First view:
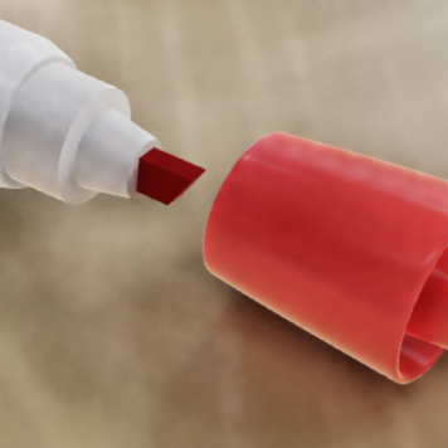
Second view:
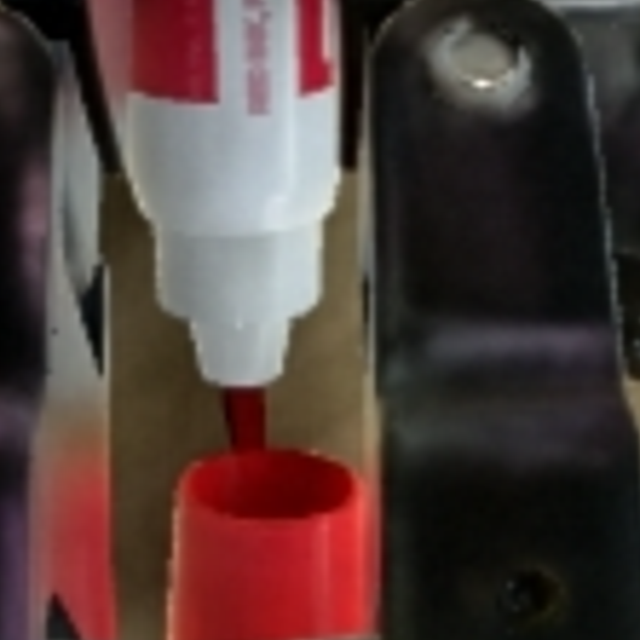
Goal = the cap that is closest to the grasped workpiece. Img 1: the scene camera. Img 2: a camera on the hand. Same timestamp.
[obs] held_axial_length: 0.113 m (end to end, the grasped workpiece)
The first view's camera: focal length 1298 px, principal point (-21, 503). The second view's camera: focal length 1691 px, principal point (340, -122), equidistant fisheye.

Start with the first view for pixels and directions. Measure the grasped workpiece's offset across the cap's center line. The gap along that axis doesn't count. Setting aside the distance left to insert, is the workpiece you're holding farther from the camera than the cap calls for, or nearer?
Nearer
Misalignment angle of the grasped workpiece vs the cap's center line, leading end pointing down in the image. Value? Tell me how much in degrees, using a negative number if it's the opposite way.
0
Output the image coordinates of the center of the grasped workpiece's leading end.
(198, 185)
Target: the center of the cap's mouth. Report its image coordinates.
(247, 204)
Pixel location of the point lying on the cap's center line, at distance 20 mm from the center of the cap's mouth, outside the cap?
(92, 137)
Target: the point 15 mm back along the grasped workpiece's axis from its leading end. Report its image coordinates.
(80, 134)
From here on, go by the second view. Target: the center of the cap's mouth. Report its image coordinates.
(270, 485)
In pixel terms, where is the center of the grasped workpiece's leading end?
(246, 446)
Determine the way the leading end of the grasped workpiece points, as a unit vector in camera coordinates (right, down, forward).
[0.02, 0.99, 0.12]
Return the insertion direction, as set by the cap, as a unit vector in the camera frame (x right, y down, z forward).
[0.00, 1.00, 0.10]
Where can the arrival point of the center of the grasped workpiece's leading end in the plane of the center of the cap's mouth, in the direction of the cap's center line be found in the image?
(247, 496)
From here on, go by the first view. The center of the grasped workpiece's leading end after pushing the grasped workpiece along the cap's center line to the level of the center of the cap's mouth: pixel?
(236, 202)
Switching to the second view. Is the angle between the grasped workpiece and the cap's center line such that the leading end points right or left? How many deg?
right, 1 degree
